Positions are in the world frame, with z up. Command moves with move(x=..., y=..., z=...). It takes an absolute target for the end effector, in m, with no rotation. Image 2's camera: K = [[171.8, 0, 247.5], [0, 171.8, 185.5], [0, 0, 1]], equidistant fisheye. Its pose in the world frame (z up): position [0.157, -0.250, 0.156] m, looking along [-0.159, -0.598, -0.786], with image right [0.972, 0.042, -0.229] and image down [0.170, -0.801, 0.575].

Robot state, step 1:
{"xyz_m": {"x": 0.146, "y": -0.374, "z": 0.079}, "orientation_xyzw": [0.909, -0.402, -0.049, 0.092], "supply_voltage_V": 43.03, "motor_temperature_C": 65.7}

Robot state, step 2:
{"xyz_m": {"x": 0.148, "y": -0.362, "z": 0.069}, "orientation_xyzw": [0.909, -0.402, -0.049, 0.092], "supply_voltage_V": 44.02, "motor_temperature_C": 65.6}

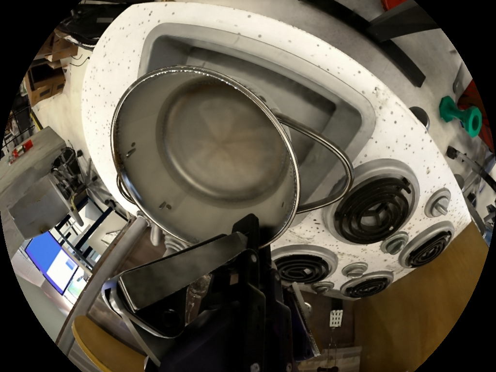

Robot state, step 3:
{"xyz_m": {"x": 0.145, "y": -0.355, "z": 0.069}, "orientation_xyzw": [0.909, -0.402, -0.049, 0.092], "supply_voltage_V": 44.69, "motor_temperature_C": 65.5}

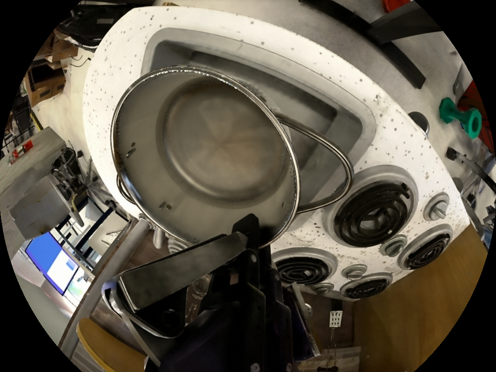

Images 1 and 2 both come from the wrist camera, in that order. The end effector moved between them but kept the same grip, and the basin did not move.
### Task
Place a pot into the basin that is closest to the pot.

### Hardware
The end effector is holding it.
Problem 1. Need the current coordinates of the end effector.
{"x": 0.145, "y": -0.355, "z": 0.069}

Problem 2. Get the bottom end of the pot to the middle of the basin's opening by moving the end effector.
move(x=0.140, y=-0.360, z=0.042)
